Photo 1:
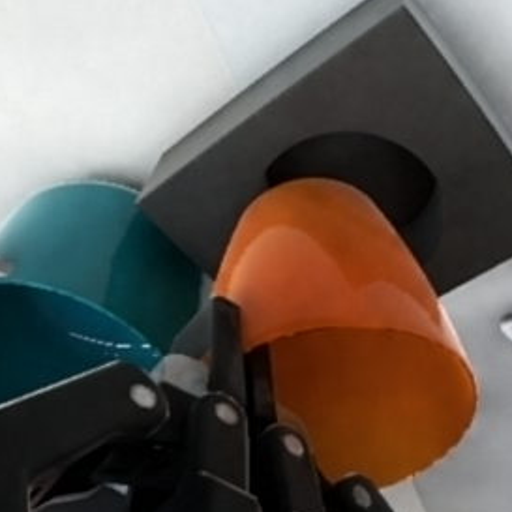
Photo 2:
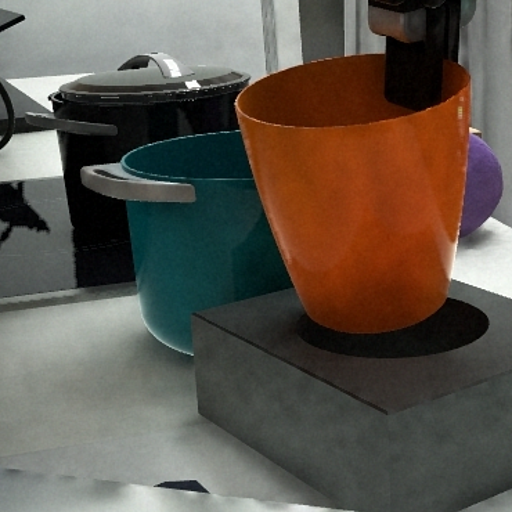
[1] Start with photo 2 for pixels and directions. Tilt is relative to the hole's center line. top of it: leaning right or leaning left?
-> left
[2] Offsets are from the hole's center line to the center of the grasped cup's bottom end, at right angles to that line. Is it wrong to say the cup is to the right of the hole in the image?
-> Yes
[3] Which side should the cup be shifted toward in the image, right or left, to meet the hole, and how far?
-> Right, 5.4 mm
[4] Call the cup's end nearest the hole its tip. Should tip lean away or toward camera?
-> toward
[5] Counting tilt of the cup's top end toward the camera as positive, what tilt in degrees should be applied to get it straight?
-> -9.6°
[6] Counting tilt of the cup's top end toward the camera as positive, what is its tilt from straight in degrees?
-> 9.6°
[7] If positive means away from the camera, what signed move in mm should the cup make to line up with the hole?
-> -13.1 mm
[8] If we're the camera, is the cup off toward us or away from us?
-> away from us
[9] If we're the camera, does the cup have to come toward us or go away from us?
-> toward us
